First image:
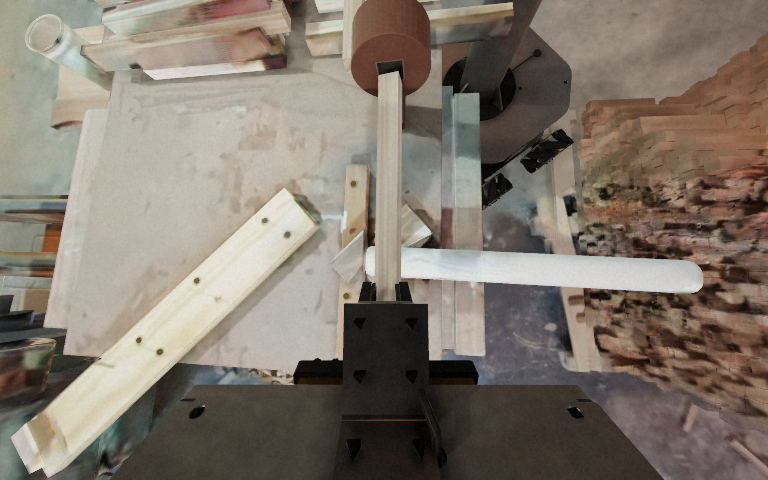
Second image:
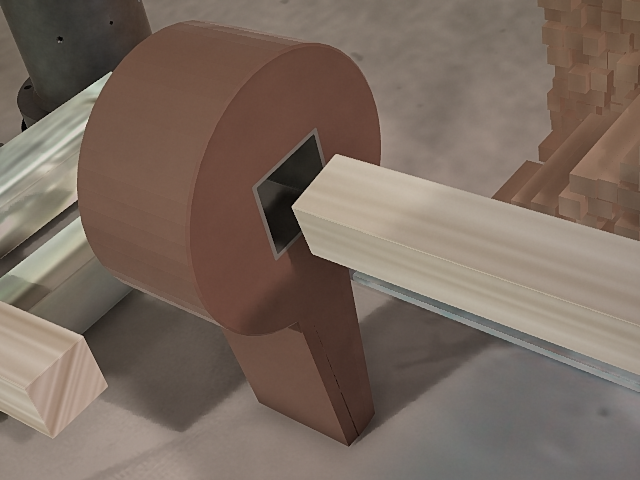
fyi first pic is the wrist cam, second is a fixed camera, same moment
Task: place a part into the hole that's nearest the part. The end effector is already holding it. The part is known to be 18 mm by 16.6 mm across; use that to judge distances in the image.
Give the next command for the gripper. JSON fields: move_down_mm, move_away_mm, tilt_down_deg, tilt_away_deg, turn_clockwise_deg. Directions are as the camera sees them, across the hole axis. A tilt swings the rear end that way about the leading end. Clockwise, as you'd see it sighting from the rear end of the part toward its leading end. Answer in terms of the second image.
{"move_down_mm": -0.2, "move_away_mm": -0.3, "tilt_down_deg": 0, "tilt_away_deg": 0, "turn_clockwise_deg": 7}
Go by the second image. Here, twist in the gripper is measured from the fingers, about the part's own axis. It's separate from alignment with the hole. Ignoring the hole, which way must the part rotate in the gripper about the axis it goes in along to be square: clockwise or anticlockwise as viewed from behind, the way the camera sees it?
clockwise
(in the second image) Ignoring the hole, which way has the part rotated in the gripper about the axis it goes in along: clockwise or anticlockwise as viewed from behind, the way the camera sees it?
anticlockwise
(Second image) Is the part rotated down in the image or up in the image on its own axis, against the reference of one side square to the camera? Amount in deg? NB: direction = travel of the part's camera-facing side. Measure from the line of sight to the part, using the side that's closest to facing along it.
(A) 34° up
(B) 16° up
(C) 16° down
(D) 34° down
A
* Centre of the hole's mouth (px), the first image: (390, 71)
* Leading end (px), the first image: (390, 80)
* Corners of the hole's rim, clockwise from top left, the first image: (376, 63), (402, 60), (403, 78), (380, 81)
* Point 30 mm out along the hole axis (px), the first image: (390, 102)
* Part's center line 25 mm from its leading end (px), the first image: (390, 105)
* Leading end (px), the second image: (323, 204)
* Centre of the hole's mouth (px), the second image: (295, 194)
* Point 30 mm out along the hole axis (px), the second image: (400, 227)
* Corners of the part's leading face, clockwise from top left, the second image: (335, 152), (353, 201), (311, 254), (290, 206)
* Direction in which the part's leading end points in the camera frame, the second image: [-0.78, -0.28, 0.56]
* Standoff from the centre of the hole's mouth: 8.3 mm
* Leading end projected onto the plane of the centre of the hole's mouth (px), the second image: (296, 195)
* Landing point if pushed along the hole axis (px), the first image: (390, 71)
